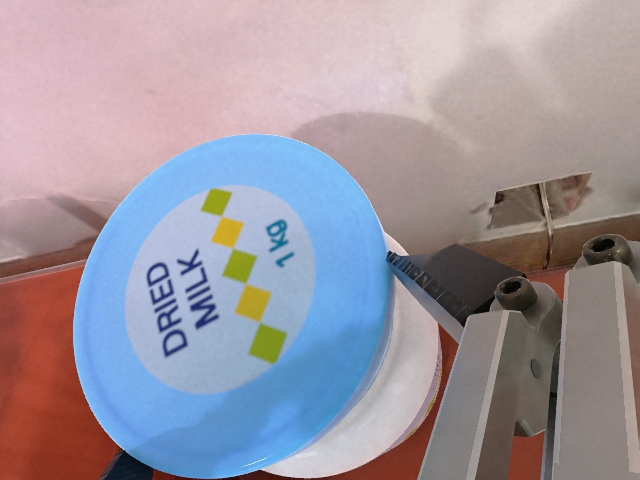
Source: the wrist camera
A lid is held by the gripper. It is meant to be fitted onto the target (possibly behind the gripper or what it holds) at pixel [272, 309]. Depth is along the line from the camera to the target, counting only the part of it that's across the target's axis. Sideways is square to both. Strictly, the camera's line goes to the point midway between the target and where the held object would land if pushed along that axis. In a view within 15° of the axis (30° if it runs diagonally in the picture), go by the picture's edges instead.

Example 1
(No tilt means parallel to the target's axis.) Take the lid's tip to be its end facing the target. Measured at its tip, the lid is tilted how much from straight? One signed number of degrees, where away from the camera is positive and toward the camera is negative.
+3°
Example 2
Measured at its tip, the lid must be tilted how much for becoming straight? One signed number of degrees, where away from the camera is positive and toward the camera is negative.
-3°
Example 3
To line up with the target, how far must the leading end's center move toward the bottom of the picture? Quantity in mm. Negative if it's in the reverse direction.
-0.6
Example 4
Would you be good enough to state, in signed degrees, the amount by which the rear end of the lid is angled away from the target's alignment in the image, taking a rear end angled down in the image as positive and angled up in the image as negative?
+3°
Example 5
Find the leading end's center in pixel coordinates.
(236, 289)
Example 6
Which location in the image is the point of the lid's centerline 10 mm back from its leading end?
(222, 283)
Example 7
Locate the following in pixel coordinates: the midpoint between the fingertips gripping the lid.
(271, 340)
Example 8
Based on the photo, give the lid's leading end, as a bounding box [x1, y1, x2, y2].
[104, 153, 395, 470]
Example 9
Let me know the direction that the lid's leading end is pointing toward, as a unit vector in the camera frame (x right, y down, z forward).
[0.28, 0.34, 0.90]
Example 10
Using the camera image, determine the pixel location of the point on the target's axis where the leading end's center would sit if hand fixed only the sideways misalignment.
(237, 288)
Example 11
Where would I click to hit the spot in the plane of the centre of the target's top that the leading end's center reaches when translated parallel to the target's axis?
(271, 310)
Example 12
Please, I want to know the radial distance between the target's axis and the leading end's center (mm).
0.7 mm
